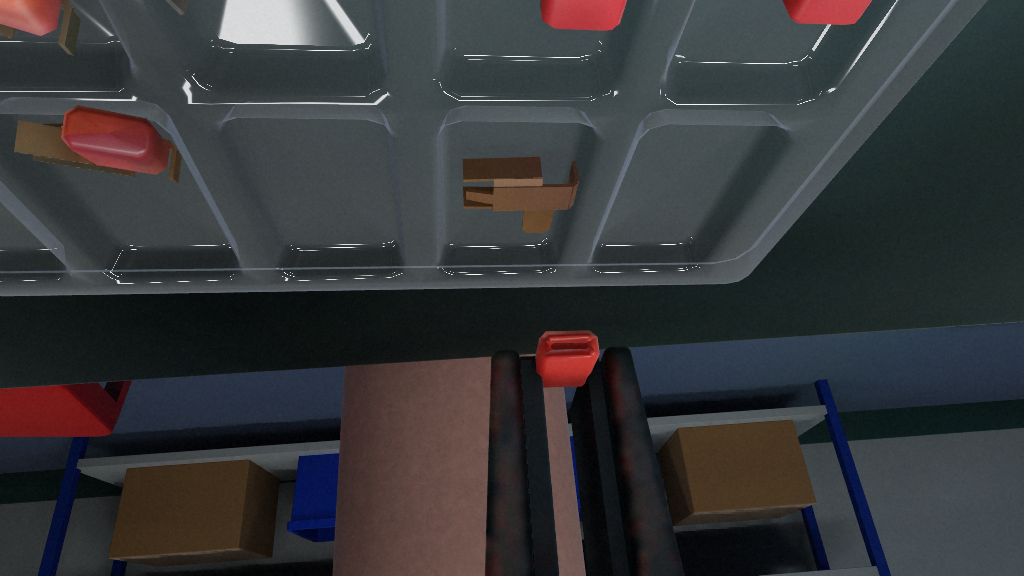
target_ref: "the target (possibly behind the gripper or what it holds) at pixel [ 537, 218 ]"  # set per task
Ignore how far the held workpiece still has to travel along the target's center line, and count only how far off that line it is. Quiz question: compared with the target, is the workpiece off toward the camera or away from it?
Away from it
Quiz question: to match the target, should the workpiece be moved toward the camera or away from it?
Toward it
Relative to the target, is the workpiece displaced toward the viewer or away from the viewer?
Away from the viewer
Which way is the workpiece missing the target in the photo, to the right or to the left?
It's missing it to the right.
